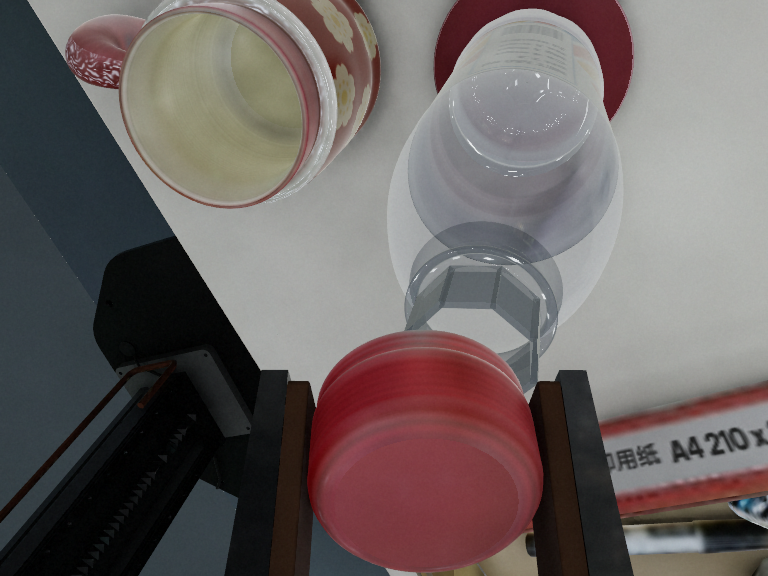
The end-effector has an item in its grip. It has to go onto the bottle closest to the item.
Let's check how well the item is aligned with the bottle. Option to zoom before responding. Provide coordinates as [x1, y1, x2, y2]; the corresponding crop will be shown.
[250, 126, 700, 576]
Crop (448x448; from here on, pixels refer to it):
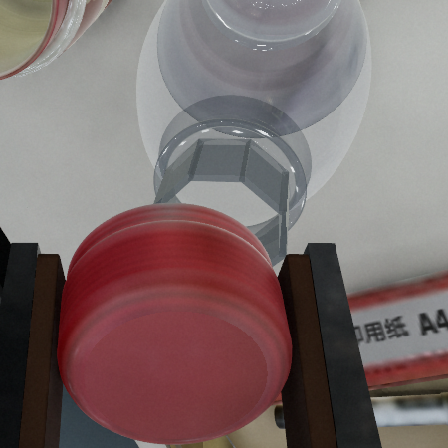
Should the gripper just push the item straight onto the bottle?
Not yet. Tilt the item's tail end 13° left, pivoting on its leading end. Move the item 6 mm right and 7 mm farther from the camera. Then guide it straight on.
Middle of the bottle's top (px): (218, 231)
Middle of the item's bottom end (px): (169, 286)
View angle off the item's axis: 41°
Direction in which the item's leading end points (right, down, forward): [0.01, -0.51, 0.86]
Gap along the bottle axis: 26 mm
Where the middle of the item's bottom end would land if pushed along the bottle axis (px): (195, 194)
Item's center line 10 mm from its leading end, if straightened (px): (156, 332)
